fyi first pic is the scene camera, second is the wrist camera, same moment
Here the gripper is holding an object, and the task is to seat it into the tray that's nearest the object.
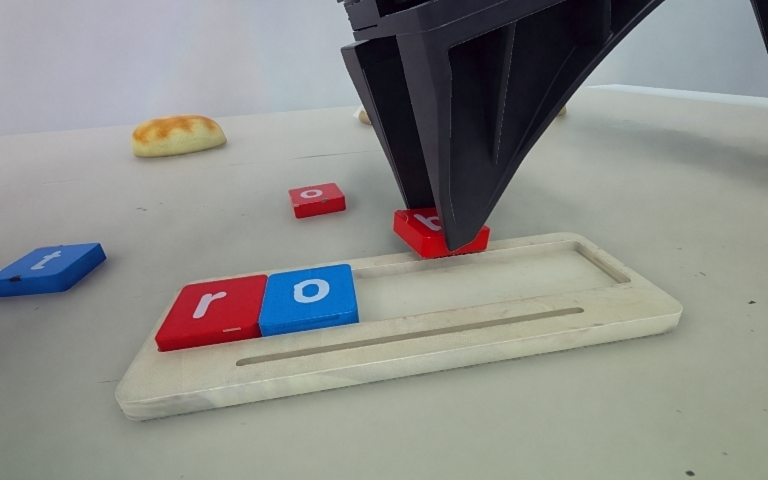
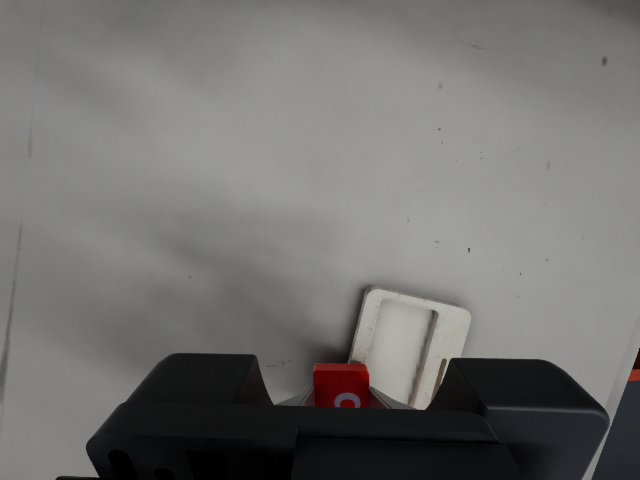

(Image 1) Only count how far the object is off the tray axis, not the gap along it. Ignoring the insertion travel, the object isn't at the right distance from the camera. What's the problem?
It's too far from the camera.
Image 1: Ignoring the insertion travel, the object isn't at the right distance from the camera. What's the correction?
Bring it closer to the camera.
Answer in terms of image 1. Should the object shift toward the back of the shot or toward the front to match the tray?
Toward the front
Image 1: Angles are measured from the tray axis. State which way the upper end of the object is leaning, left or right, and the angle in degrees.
Right, 6.2 degrees
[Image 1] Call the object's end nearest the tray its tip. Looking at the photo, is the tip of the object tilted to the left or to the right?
To the left.
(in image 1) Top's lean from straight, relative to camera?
3.8° away from the camera.
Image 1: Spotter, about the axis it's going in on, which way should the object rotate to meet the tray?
Clockwise
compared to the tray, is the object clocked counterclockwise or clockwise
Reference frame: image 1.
counterclockwise
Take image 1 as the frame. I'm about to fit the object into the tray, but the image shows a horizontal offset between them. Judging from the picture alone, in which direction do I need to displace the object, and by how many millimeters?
Right, 16.3 mm.
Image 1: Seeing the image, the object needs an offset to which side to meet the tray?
The right
